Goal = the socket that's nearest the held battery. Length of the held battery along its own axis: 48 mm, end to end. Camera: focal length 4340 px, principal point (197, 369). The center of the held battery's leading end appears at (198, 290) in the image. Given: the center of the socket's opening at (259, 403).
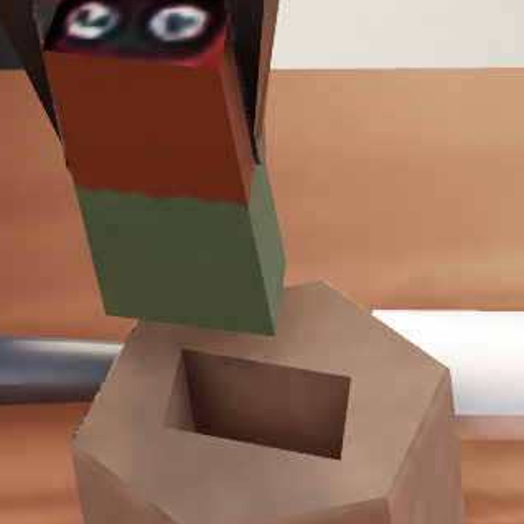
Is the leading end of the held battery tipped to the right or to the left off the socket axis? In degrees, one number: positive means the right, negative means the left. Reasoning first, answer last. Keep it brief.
Leading end at (198, 290)
30 mm back along its center line: (162, 126)
If it were straight, that would be at (174, 130)
The difference has a component of 11.5 px to the left
At about 7.17 px/mm, that's 11.5 / 7.17 = 1.6 mm
Its top leans asin(1.6 / 30) = 3° that way, so its leading end points to the right
So: 3
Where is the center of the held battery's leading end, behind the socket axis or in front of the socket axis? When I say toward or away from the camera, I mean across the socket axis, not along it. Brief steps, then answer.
Leading end at (198, 290), socket at (259, 403)
Gap along the axis ≈ 9.8 mm
Pushed straight in, it lands at (206, 340)
Its miss has a component of 69.9 px away from the viewer
Scale that way ≈ 4.66 px/mm
Offset = 69.9 / 4.66 = 15.0 mm
So: Behind
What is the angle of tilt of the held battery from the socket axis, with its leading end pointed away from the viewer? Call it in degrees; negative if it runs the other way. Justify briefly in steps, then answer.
If it were straight, the held battery would be seen about 49° from end-on
It's seen about 51° from end-on
Its top leans 51 - 49 = 2° away from the viewer, so its leading end points toward the viewer
So: -2
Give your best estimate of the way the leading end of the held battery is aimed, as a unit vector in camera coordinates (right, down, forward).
[0.17, 0.75, 0.64]
